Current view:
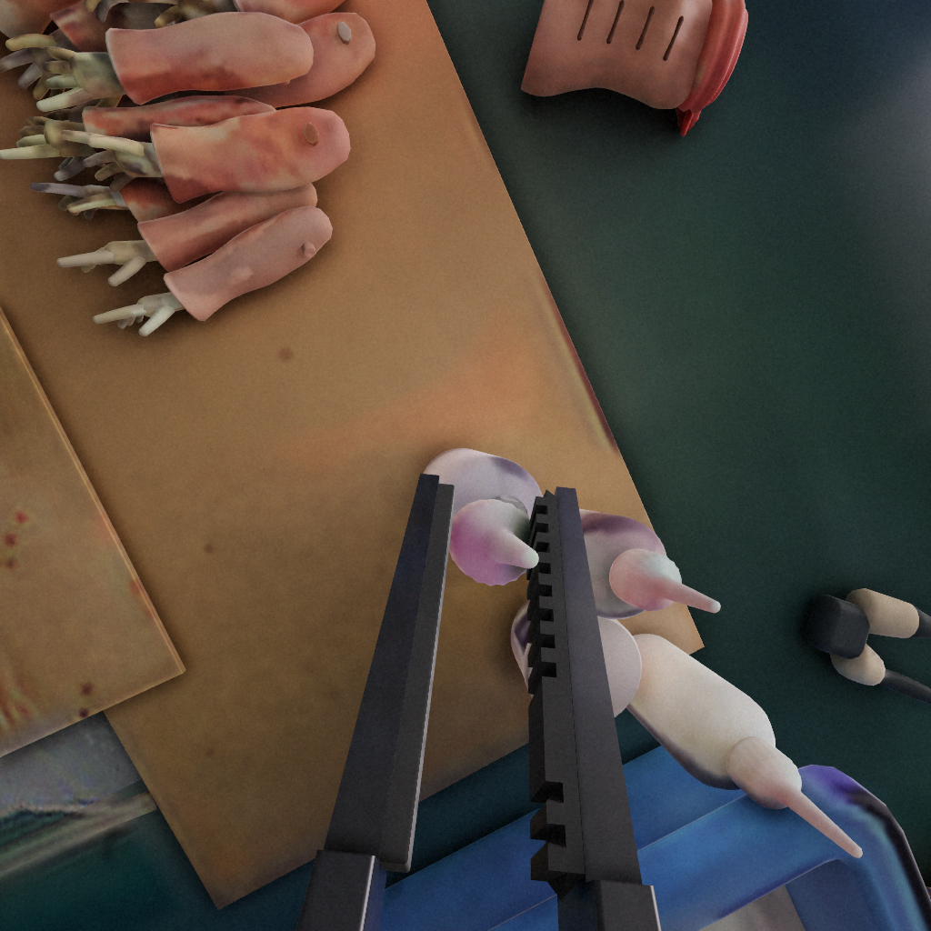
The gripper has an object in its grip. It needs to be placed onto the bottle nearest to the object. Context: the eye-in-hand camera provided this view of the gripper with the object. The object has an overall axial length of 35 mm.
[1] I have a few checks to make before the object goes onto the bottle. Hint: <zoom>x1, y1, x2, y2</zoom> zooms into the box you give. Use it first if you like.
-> <zoom>360, 440, 550, 630</zoom>
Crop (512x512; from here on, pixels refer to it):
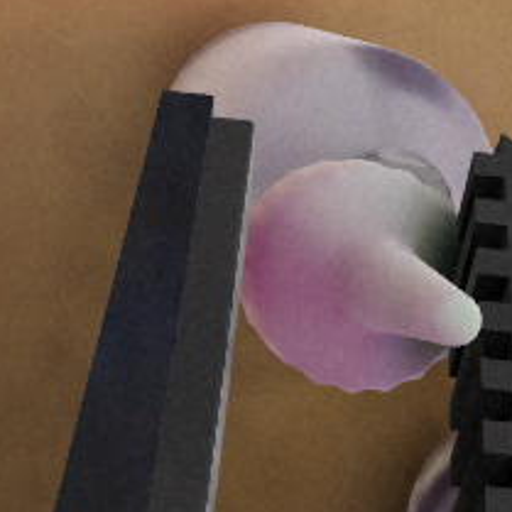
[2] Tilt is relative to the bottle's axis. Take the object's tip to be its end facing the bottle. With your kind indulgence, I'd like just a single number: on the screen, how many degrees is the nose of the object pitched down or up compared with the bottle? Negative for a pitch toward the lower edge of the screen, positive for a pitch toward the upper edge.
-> -8°
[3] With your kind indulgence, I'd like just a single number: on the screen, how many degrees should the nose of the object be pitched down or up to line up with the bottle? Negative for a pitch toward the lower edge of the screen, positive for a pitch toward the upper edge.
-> +8°
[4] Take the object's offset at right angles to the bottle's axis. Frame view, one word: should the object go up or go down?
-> down
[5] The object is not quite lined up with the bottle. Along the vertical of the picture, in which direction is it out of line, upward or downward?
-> Upward
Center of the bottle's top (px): (395, 221)
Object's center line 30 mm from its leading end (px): (427, 306)
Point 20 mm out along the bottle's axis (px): (438, 262)
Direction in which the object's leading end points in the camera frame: [-0.13, 0.07, 0.99]
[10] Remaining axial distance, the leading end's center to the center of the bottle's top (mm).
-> Can't tell exactly when looking along the axis: about 20 to 34 mm. A look from the side would settle it.
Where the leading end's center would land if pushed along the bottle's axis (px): (297, 205)
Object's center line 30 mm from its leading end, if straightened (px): (413, 378)
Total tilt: 8 degrees
